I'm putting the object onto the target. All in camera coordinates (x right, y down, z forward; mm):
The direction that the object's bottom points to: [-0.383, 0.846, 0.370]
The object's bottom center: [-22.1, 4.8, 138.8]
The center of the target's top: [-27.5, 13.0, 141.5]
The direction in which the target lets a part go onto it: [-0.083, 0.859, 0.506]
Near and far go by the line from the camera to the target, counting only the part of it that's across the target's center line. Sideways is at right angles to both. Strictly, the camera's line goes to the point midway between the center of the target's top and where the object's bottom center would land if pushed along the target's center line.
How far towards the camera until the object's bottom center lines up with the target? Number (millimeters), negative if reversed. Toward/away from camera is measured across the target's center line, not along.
1
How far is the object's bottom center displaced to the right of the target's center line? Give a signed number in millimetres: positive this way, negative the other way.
5
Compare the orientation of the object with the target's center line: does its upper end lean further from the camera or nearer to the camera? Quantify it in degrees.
4° further
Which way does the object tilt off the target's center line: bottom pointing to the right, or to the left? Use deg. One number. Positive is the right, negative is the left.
-19
